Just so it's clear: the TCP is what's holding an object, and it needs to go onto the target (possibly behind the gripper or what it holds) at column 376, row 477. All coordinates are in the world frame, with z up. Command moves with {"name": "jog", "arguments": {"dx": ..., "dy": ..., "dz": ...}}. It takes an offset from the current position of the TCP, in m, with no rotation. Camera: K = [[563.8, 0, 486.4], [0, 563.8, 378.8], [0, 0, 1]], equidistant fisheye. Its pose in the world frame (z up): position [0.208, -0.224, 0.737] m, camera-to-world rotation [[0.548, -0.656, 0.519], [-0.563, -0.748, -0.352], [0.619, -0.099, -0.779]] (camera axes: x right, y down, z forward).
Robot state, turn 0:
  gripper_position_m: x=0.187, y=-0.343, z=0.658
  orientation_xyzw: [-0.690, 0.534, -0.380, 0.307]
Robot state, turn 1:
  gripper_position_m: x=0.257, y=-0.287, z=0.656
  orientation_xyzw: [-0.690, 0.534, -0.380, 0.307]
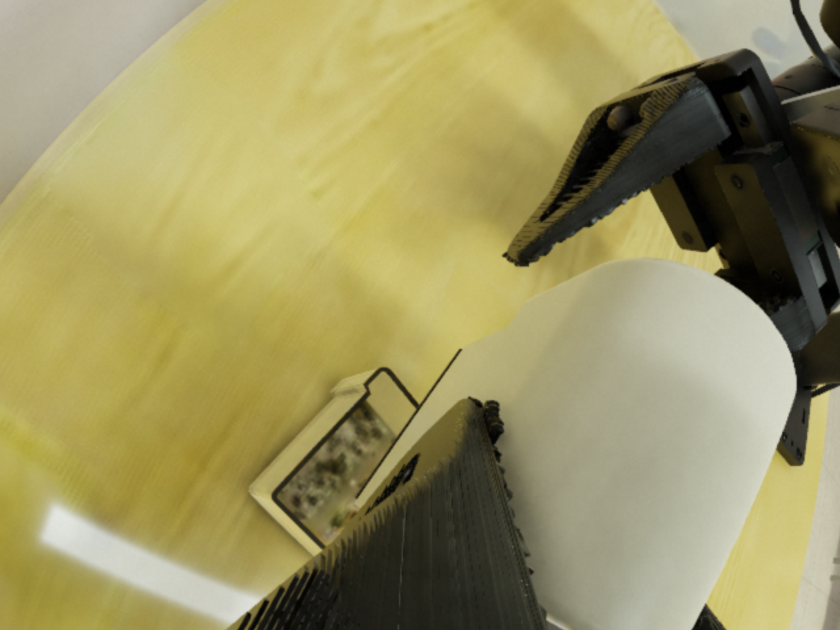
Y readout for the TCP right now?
-0.287 m

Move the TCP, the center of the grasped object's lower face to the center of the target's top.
{"name": "jog", "arguments": {"dx": -0.008, "dy": 0.005, "dz": -0.042}}

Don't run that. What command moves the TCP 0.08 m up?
{"name": "jog", "arguments": {"dx": 0.000, "dy": 0.000, "dz": 0.080}}

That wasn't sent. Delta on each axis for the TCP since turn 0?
x=0.070, y=0.056, z=-0.002
